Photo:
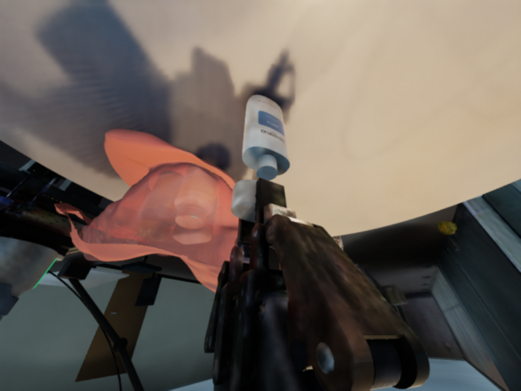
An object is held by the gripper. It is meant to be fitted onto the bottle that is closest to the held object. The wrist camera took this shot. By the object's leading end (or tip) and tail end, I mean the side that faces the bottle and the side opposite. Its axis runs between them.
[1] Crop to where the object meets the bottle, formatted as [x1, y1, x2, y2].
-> [210, 150, 310, 250]
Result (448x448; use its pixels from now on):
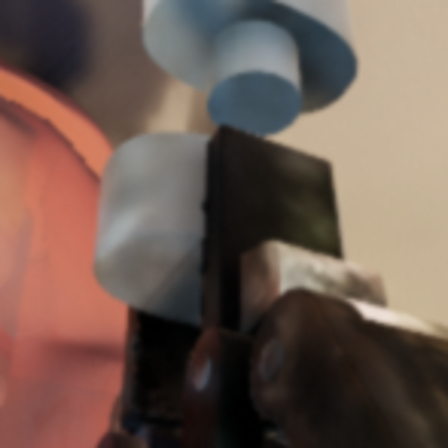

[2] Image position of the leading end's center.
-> (224, 195)

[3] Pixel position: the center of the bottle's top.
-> (254, 106)

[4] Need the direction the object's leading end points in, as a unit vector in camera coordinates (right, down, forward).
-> [-0.02, -0.79, 0.61]

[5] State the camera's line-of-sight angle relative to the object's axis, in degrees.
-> 52.0 degrees

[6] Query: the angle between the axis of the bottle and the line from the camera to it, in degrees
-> 45.3 degrees

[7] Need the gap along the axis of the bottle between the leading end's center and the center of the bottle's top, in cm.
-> 1.7 cm

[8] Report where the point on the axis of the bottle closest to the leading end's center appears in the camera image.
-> (257, 174)

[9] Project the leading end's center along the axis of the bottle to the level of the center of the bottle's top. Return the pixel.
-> (223, 127)

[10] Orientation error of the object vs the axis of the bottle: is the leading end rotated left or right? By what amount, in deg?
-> Left, 0.4 degrees

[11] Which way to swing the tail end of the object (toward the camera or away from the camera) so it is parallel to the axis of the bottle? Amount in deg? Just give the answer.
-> Toward, 0.3 degrees

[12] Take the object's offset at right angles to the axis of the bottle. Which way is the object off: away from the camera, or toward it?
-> away
